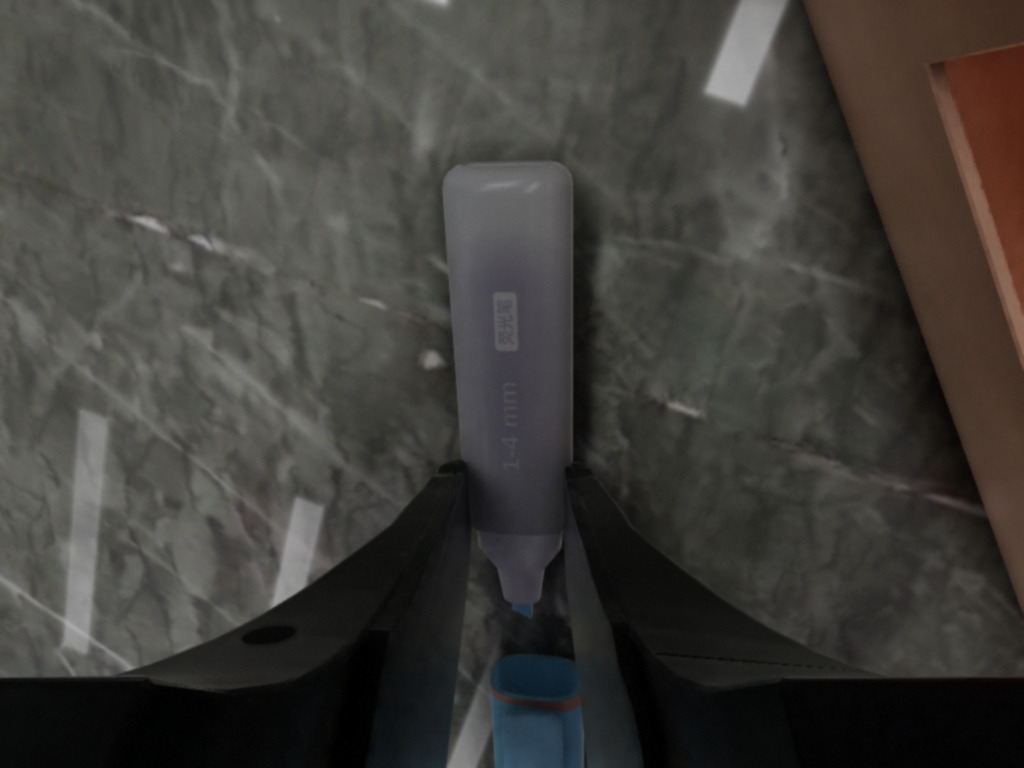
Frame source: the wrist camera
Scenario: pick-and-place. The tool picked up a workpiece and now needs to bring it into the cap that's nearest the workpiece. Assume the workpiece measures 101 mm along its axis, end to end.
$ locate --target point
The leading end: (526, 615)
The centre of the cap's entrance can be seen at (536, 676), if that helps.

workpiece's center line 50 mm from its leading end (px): (520, 424)
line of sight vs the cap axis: 47 degrees
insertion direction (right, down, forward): [0.04, 0.94, 0.34]
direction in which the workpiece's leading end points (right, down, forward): [0.03, 0.92, 0.39]
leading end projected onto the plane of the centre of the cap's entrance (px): (529, 686)
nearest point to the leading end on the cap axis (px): (534, 606)
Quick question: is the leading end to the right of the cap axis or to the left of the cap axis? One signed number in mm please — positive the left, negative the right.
2
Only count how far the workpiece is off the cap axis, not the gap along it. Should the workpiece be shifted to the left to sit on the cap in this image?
No
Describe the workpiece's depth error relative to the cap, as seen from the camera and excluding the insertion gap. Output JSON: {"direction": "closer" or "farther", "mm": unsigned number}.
{"direction": "closer", "mm": 3}
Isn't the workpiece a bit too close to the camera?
Yes
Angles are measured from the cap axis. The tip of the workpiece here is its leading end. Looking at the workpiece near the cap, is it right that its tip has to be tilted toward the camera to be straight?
Yes
